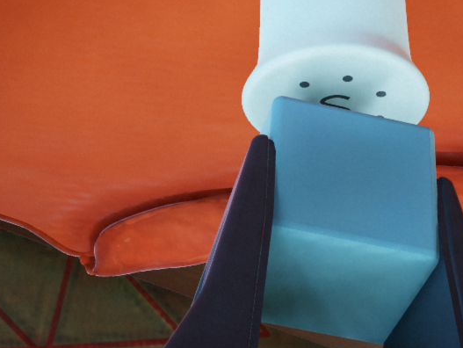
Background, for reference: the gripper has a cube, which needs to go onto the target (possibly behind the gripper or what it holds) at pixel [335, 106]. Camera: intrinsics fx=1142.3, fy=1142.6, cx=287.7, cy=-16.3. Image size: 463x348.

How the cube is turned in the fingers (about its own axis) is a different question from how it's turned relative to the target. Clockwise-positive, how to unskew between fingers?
+1.7°

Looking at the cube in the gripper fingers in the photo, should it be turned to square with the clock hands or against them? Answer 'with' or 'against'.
with

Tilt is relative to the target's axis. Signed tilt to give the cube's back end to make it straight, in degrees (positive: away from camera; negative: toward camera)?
+7.3°

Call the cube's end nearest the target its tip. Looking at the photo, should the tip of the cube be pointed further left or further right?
It should be pointed further left.

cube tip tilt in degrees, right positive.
2.4

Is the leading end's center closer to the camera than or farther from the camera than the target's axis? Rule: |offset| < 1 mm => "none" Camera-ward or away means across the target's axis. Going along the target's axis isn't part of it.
closer

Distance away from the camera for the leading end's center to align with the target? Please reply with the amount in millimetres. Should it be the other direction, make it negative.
2.1

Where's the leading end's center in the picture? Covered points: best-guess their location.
(333, 156)

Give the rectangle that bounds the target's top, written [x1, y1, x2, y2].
[242, 51, 429, 156]

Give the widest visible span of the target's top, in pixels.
187

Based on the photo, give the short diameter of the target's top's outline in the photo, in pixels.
105

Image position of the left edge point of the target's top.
(241, 108)

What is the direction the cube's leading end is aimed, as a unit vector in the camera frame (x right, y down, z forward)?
[0.05, -0.68, 0.73]

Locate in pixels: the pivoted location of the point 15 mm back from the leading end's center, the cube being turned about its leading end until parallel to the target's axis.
(335, 249)

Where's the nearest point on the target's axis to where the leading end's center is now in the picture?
(336, 163)

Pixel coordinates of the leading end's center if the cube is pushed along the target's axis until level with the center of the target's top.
(332, 99)
